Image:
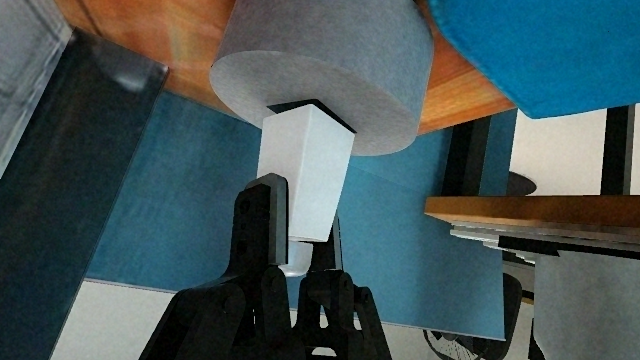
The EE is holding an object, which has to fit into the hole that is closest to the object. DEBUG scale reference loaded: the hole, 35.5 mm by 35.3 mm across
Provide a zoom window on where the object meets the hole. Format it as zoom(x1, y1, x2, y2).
zoom(180, 30, 430, 280)
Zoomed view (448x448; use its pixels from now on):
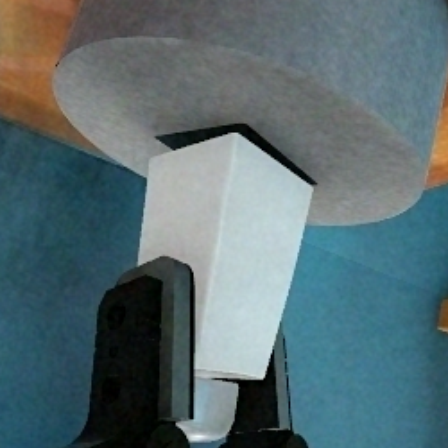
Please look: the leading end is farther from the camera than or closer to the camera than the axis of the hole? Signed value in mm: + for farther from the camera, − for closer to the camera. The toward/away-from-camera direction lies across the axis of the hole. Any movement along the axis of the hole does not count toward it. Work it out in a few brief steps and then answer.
Leading end at (232, 171), hole at (236, 160)
Gap along the axis ≈ 3.7 mm
Pushed straight in, it lands at (235, 160)
Its miss has a component of 0.3 px closer to the camera
Scale that way ≈ 1.3 px/mm
Offset = 0.3 / 1.3 = 0.2 mm
Answer: -0.2
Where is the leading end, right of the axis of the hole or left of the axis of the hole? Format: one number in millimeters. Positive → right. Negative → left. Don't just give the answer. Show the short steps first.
Leading end at (232, 171), hole at (236, 160)
Gap along the axis ≈ 3.7 mm
Pushed straight in, it lands at (235, 160)
Its miss has a component of 1.6 px left
Scale that way ≈ 3.5 px/mm
Offset = 1.6 / 3.5 = 0.5 mm
Answer: -0.5
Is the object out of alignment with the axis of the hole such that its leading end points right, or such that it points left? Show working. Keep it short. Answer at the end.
Leading end at (232, 171)
50 mm back along its center line: (200, 346)
If it were straight, that would be at (183, 343)
The difference has a component of 17.8 px right
At about 3.79 px/mm, that's 17.8 / 3.79 = 4.7 mm
Its back end leans asin(4.7 / 50) = 5° that way, so its leading end points left
Answer: left
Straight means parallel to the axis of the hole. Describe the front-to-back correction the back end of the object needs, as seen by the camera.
Leaning away from the camera
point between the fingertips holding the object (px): (203, 310)
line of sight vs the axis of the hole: 69 deg
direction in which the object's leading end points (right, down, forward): [0.15, -0.96, 0.24]
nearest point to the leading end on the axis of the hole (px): (233, 172)
